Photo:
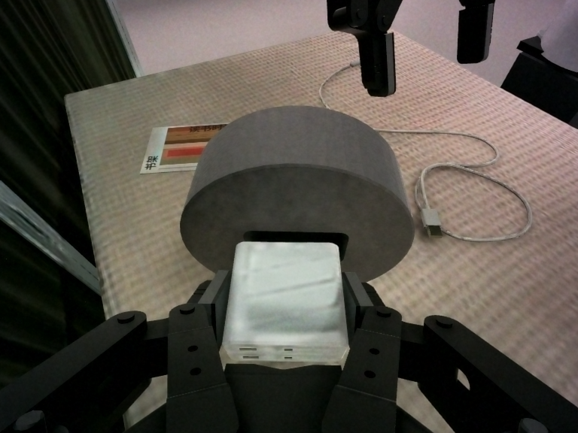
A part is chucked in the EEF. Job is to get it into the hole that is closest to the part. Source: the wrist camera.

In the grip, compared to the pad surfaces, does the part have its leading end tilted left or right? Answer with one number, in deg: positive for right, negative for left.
0
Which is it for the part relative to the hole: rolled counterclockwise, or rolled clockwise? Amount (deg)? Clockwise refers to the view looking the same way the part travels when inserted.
clockwise, 1°
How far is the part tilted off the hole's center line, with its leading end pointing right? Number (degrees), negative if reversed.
-1
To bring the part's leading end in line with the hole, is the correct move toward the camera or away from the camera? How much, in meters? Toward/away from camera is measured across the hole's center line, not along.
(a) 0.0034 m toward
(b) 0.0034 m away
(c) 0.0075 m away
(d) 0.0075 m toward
c
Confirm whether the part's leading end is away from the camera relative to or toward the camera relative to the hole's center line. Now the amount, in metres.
toward, 0.0075 m
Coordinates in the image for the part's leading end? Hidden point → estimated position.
(287, 255)
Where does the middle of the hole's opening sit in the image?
(295, 248)
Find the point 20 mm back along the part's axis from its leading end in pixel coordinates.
(286, 290)
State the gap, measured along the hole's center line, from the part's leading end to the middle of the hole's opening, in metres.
0.0093 m
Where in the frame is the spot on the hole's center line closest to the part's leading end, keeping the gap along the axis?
(295, 262)
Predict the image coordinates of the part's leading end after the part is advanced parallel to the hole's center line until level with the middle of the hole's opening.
(287, 240)
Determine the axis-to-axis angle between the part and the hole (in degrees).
2°
